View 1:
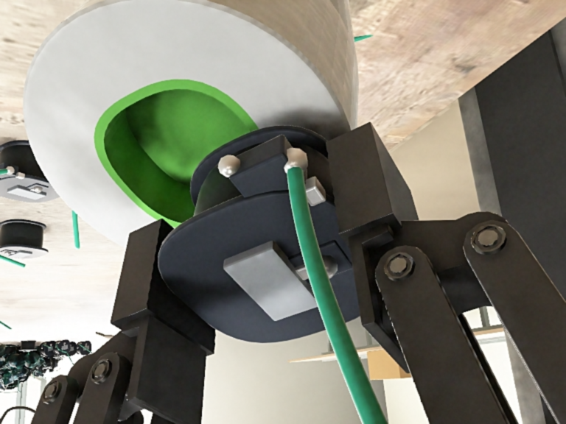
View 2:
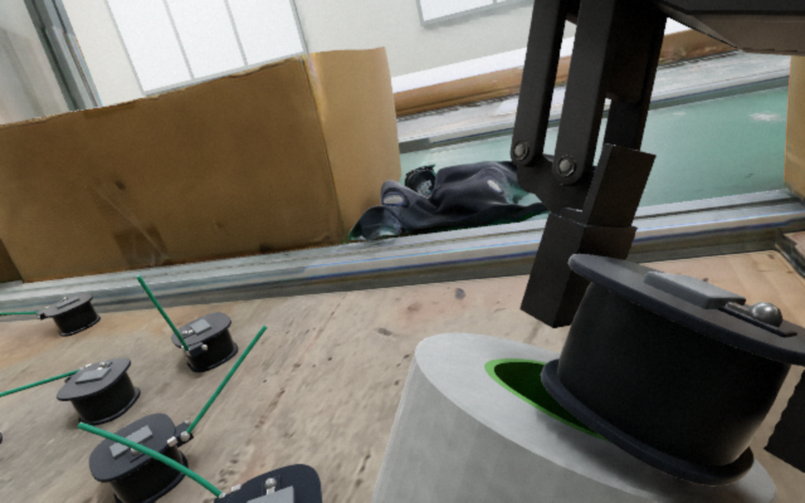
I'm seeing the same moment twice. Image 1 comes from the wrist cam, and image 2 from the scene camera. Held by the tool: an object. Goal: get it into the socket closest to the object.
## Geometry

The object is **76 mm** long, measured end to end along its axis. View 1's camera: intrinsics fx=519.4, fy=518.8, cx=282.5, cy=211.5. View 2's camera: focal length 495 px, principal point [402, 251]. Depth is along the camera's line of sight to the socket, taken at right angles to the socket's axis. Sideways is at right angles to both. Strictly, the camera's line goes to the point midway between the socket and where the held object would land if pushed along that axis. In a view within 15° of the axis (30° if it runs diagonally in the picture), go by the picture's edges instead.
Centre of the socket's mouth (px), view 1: [187, 164]
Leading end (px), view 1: [276, 195]
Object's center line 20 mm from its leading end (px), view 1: [274, 272]
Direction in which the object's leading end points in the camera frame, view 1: [0.01, -0.67, 0.74]
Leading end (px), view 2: [638, 414]
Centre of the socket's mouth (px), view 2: [577, 396]
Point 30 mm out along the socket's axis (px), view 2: [624, 257]
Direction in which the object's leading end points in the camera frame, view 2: [-0.29, 0.93, 0.23]
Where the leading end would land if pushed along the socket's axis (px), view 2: [627, 446]
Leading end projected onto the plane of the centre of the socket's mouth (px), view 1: [280, 177]

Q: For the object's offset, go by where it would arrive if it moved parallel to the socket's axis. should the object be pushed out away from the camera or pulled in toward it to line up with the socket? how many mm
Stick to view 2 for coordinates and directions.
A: pushed out away from the camera, 16 mm

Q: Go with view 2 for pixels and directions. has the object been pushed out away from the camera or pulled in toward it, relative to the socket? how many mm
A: pulled in toward the camera, 16 mm

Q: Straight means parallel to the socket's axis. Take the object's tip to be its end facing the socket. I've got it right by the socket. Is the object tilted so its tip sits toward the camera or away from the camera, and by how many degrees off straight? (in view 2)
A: Tip away from the camera, 6°

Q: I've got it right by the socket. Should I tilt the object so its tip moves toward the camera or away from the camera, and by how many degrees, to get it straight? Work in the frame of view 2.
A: Tip toward the camera, 6°

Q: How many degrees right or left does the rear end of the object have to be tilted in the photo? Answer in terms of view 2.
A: 4° left.

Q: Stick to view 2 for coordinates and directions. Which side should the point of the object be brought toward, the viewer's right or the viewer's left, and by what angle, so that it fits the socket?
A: The viewer's right, 4°

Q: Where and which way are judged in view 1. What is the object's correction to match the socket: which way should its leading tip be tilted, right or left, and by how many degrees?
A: Right, 7 degrees

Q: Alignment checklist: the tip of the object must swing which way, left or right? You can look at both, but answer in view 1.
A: right
